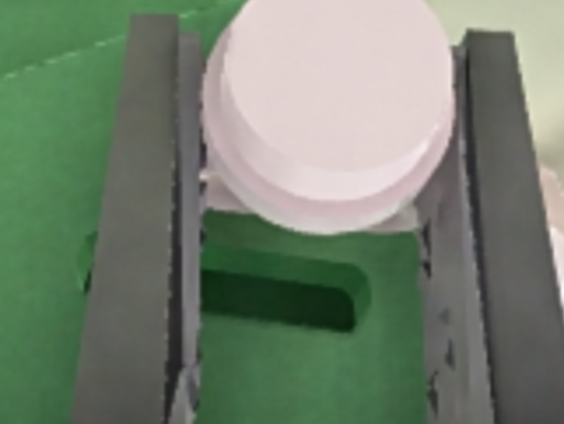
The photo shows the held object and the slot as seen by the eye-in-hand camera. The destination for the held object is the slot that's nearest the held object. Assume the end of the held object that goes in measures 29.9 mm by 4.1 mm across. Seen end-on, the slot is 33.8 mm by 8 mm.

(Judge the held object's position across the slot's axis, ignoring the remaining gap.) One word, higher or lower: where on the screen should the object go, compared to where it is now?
lower
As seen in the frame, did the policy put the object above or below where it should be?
Above
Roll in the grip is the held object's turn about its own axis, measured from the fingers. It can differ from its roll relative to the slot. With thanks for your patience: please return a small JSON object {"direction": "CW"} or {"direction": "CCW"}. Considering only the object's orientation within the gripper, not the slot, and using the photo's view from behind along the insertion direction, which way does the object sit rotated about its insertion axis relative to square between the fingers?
{"direction": "CW"}
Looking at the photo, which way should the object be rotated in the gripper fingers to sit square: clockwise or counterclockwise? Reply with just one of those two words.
counterclockwise
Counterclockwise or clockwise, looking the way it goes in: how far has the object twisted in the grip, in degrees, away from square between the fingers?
clockwise, 6.8 degrees
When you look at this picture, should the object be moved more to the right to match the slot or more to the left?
left
